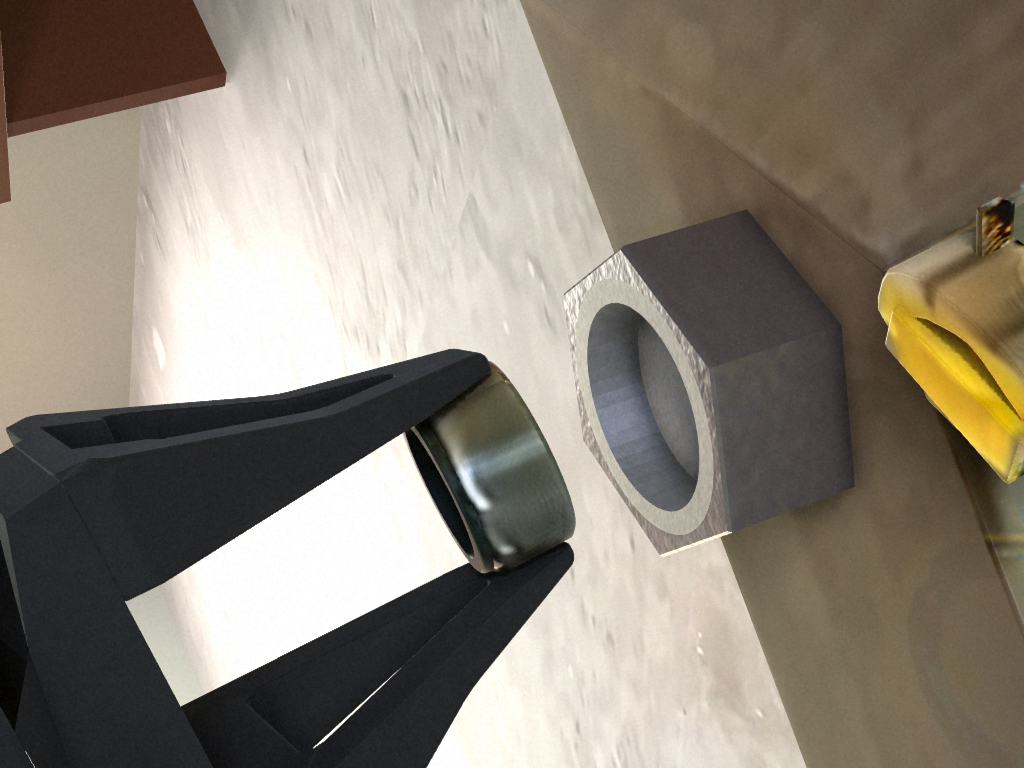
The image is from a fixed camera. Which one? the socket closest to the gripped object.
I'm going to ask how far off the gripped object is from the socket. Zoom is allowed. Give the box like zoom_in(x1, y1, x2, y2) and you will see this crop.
zoom_in(320, 170, 760, 610)
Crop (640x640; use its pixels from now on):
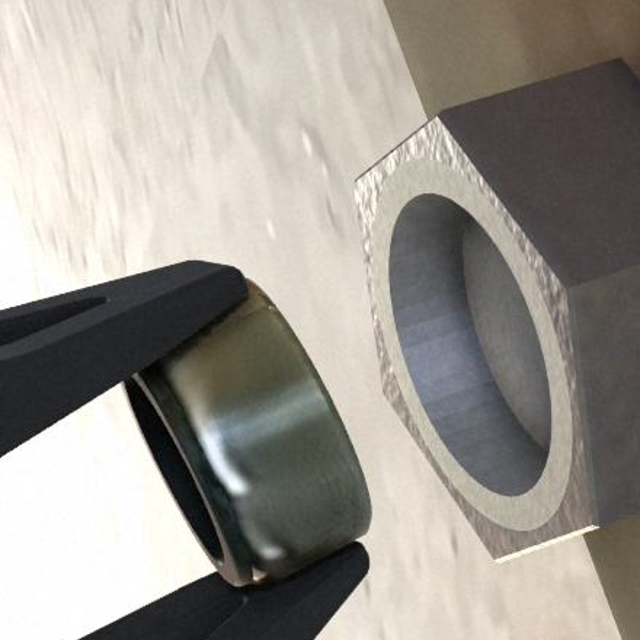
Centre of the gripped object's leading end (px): (304, 401)
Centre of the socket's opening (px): (466, 345)
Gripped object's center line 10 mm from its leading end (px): (231, 438)
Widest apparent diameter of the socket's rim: 317 px
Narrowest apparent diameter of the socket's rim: 134 px
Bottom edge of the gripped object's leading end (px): (370, 531)
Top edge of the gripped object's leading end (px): (238, 270)
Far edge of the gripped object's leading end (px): (279, 405)
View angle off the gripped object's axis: 80 deg
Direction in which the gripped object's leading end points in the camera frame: [0.88, -0.44, 0.18]
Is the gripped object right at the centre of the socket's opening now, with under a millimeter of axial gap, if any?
No
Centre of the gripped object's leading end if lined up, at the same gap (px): (335, 389)
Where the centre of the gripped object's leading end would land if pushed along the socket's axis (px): (431, 358)
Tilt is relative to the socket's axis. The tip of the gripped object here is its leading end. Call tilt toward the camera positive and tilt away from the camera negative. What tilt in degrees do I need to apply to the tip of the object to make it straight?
-11°
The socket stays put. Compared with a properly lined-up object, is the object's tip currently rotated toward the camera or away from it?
The tip is rotated 11° toward the camera.
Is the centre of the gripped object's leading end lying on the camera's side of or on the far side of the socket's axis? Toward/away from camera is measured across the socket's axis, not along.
Far side
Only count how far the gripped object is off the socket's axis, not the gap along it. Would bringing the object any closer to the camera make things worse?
No
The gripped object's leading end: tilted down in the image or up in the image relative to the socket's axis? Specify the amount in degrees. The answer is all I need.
9 deg up
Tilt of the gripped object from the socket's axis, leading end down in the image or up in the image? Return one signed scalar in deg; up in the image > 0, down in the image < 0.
+9
